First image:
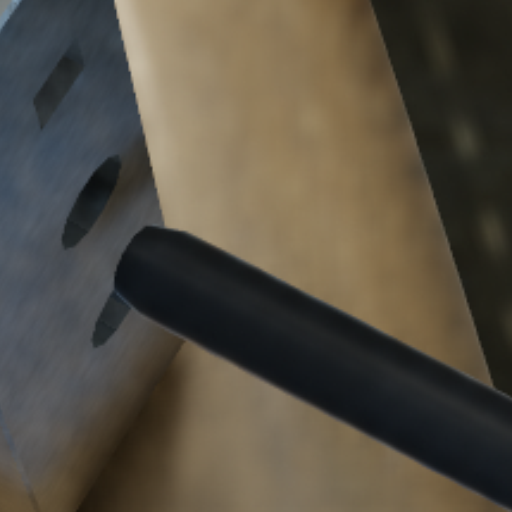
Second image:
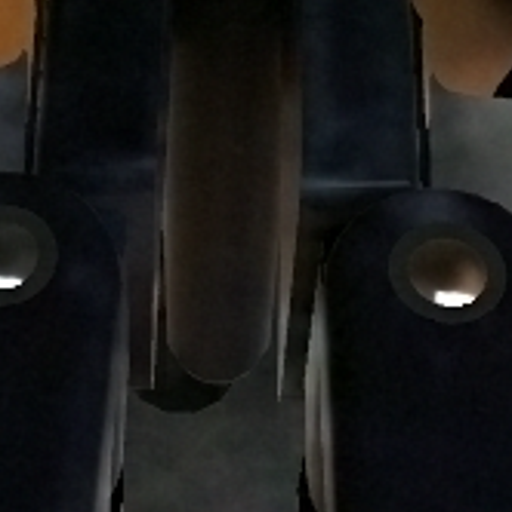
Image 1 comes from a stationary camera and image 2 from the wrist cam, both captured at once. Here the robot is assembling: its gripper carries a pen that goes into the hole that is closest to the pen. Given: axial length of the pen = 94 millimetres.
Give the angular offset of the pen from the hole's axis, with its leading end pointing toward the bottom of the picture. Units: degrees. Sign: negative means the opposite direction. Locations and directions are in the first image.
2

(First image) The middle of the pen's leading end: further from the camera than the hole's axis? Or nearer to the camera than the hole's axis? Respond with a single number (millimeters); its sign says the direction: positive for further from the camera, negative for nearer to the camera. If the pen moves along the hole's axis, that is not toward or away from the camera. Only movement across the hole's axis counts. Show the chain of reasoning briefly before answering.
The first image: leading end at [135, 259], hole at [91, 202]
The second image: leading end at [218, 345], hole at [180, 363]
Let g be the gap along the axis, d the offset away from the first image's camera, and s the offset downward in the first image
s ≈ 3.2 mm
In the first image it looks 7.6 mm out along the axis: 0.96 g + 0.27 d = 7.6
In the second image it looks 1.9 mm out along the axis: 0.48 g + 0.85 d + 0.21 s = 1.9
Solving: g = 8.9 mm, d = -3.6 mm
Answer: -3.6

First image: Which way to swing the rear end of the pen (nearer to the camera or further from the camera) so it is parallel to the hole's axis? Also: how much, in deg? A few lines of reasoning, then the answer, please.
If it were straight, the pen would be seen about 76° from end-on
It's seen about 68° from end-on
Its rear end leans 76 - 68 = 8° nearer to the camera, so its leading end points further from the camera
Answer: 8° further
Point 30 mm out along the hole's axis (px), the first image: [313, 328]
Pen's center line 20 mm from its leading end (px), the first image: [283, 336]
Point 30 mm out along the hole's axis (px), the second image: [182, 217]
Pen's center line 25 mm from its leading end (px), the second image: [221, 248]
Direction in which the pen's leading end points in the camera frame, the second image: [-0.04, 0.51, 0.86]
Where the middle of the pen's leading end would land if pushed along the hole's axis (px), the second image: [216, 385]
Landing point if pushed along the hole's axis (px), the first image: [70, 222]

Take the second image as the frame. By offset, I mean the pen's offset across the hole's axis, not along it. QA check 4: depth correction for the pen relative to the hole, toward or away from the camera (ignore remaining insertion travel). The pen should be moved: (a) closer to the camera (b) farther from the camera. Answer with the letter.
b

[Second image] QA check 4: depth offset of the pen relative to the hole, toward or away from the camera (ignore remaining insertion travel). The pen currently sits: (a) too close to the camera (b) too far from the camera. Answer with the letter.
a
